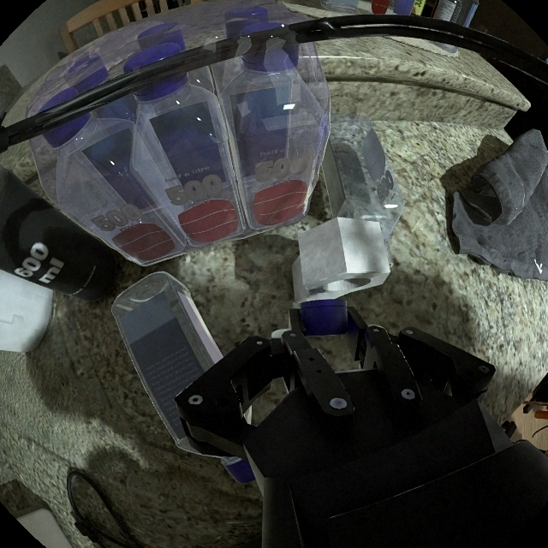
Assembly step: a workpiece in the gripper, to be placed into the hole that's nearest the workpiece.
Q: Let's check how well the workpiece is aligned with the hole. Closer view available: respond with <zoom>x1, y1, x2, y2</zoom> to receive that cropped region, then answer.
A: <zoom>220, 220, 410, 410</zoom>
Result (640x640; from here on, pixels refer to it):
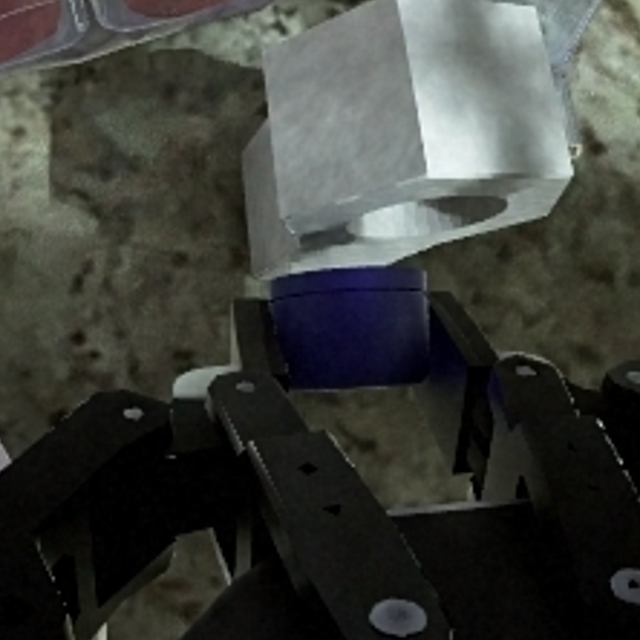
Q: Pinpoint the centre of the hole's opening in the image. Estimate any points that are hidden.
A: [427, 218]
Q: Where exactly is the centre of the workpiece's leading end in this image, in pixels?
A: [346, 279]
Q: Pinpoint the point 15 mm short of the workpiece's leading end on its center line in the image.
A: [350, 354]
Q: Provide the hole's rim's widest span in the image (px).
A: 164
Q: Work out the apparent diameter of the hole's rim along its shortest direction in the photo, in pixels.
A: 35
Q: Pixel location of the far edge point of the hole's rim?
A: [426, 234]
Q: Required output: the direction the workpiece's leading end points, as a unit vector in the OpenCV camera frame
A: [-0.02, -0.96, 0.26]
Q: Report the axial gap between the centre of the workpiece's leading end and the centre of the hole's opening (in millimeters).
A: 10.3
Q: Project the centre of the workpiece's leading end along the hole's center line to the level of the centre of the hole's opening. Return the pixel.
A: [341, 229]
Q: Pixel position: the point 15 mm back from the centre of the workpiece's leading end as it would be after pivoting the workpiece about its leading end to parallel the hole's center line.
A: [354, 354]
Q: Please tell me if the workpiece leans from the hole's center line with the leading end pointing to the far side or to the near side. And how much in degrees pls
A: 1 deg to the near side
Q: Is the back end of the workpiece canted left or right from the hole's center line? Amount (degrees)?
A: 3 deg left
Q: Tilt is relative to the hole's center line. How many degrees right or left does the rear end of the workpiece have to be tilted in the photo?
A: 3° right.
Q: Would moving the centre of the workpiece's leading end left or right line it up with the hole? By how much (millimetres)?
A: 17.8 mm right
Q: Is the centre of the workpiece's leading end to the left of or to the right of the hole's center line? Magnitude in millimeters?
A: 17.8 mm left
